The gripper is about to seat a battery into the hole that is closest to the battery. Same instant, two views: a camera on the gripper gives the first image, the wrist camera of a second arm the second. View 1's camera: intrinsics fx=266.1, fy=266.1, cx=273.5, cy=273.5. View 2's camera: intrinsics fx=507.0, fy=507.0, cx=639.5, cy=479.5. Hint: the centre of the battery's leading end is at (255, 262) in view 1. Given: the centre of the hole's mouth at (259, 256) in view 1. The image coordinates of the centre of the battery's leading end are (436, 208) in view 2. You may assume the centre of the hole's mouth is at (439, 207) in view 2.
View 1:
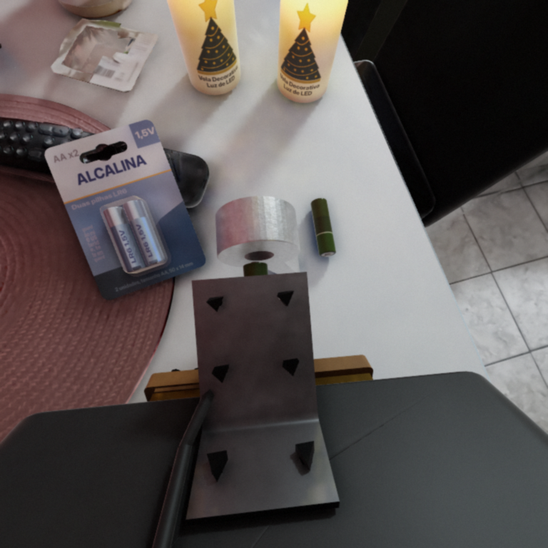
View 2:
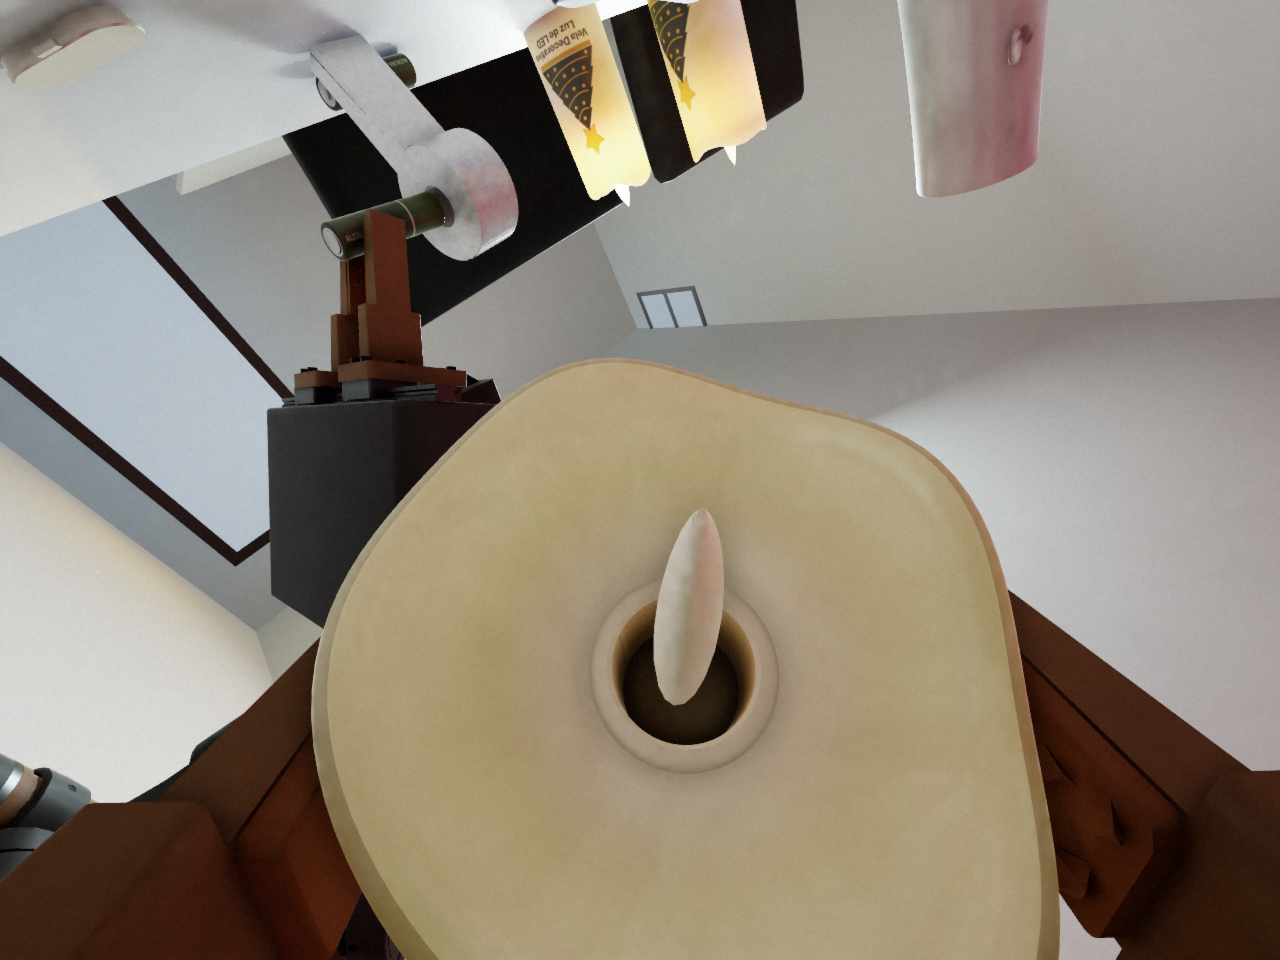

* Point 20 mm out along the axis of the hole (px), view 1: (261, 289)
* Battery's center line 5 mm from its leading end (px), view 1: (255, 270)
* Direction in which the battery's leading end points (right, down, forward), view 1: [-0.09, -0.98, 0.15]
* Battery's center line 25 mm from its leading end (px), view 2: (388, 224)
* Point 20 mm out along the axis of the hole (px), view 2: (404, 224)
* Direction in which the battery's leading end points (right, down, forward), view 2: [0.55, -0.58, 0.60]
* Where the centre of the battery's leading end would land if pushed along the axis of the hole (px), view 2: (442, 205)
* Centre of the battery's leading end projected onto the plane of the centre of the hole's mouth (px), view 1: (254, 256)
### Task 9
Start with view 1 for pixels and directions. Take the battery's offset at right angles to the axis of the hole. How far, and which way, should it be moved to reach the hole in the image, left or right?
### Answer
2.7 mm right
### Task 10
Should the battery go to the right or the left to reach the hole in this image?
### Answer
The right
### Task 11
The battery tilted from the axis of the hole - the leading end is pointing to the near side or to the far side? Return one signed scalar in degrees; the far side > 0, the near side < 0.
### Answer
-5.6
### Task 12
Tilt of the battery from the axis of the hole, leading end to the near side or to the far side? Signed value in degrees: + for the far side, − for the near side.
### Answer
-5.6
